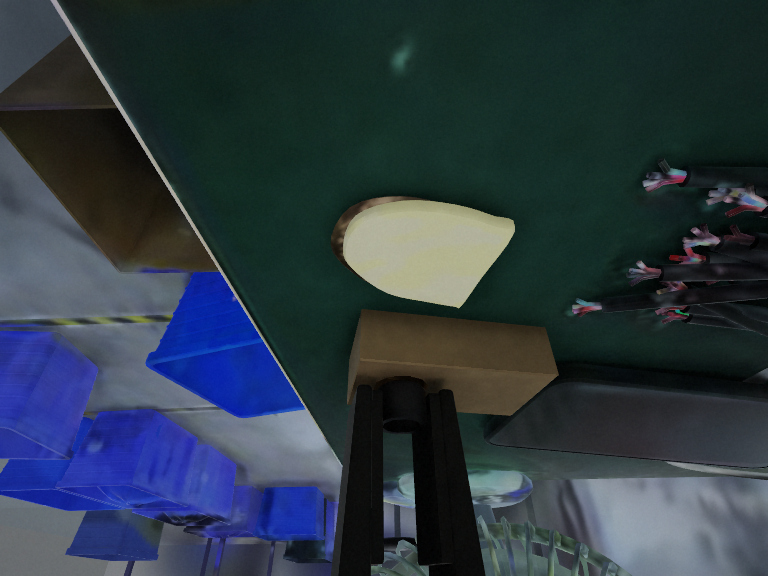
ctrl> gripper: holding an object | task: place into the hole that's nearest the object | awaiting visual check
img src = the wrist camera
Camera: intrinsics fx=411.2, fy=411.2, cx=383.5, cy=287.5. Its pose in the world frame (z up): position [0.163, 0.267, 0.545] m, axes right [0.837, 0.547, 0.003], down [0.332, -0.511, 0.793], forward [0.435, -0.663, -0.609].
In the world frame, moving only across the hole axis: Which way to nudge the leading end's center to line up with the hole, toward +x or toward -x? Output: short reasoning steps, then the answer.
Move to the right ≈ 0.2 mm, along [0.81, 0.58, 0.00]
Move away from the viewer ≈ 3.9 mm, along [0.58, -0.81, 0.00]
x: 0.2 × 0.81 + 3.9 × 0.58 = 2.4 mm
=> +x

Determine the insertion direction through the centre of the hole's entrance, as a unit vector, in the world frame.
[0.00, 0.00, -1.00]

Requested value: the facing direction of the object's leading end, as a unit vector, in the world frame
[-0.01, -0.01, -1.00]

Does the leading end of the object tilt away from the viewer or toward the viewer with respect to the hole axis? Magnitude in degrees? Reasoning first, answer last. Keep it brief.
Leading end at (400, 390)
10 mm back along its center line: (401, 423)
If it were straight, that would be at (401, 423)
The difference has a component of 0.0 px toward the viewer
At about 1.21 px/mm, that's 0.0 / 1.21 = 0.0 mm
Its back end leans asin(0.0 / 10) = 0° that way
=> 0°

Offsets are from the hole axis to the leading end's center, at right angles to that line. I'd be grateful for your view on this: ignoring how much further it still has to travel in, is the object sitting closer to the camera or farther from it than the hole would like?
closer

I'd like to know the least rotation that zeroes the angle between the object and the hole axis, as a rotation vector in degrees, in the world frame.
[1, -1, 0]
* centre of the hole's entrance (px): (401, 387)
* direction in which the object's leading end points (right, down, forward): [-0.02, -0.79, 0.61]
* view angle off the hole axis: 66°
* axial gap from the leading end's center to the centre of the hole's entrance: 2.7 mm
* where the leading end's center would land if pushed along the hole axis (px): (400, 382)
